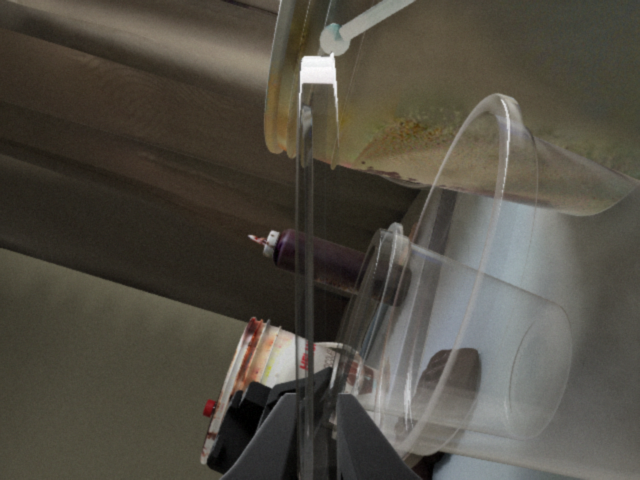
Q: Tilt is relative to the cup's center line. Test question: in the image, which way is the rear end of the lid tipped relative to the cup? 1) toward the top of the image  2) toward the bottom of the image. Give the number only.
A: 2
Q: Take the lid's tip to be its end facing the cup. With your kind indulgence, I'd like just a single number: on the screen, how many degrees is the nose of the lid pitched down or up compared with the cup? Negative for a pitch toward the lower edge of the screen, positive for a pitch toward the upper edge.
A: +17.0°
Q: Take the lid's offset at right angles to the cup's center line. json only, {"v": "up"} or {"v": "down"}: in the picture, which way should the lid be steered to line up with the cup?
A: {"v": "up"}
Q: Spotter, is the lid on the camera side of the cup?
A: Yes
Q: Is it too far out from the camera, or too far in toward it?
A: Too far in toward the camera, 25.8 mm.
